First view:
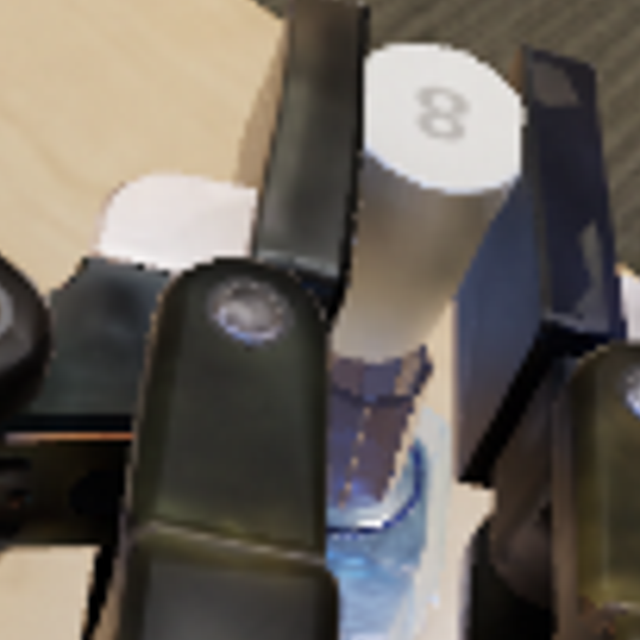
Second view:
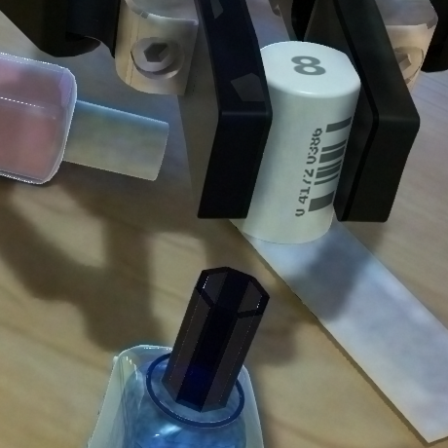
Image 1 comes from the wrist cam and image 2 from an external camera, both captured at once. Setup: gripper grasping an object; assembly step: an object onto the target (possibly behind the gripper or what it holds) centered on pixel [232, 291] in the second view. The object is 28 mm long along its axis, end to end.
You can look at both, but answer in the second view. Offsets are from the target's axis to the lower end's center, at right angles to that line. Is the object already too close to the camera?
No
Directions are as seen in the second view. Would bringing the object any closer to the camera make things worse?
No
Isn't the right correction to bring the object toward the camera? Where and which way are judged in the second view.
Yes
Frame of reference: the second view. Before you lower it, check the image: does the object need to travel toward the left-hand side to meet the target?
Yes
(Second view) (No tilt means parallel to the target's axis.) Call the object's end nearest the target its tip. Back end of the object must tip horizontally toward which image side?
Right
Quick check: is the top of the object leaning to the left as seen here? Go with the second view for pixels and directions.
Yes.
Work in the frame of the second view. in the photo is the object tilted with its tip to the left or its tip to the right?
right
